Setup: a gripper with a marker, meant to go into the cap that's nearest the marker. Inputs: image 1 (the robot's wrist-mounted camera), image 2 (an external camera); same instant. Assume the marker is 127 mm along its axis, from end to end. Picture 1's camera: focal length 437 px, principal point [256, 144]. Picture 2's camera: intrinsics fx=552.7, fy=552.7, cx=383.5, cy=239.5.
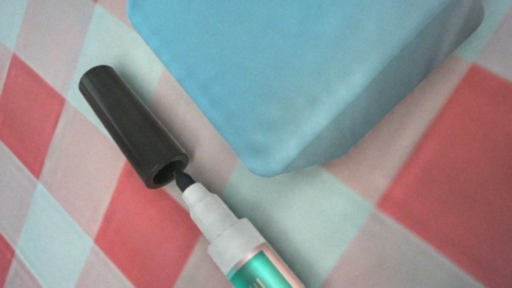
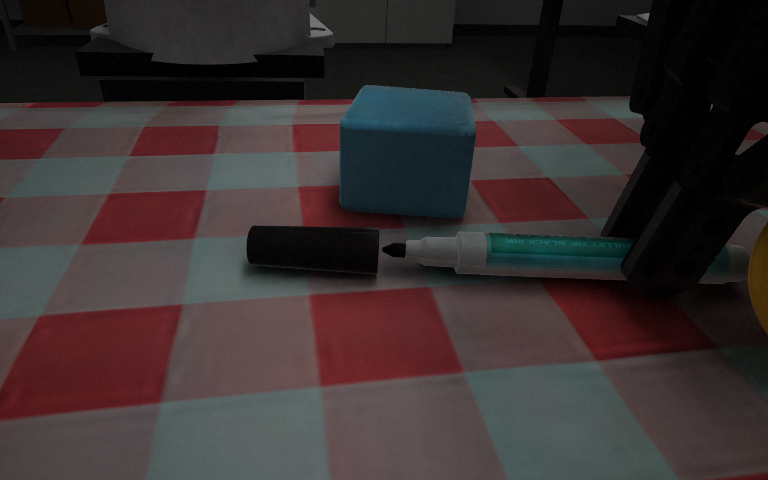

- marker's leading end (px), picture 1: [175, 170]
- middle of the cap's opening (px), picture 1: [168, 172]
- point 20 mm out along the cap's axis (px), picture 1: [206, 220]
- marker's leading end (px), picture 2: [382, 249]
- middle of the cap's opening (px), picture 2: [378, 251]
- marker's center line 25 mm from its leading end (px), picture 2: [452, 252]
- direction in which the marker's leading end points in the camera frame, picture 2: [-1.00, -0.04, -0.01]
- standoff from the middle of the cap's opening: 1.3 mm
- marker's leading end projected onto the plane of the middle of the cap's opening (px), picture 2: [378, 249]
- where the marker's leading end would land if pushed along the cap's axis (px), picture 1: [173, 167]
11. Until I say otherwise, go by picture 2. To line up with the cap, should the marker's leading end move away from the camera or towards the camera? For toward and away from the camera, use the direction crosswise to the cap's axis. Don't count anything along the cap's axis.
towards
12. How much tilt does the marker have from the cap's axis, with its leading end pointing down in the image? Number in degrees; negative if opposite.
1
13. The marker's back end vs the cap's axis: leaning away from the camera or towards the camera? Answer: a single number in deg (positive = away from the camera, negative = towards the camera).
1
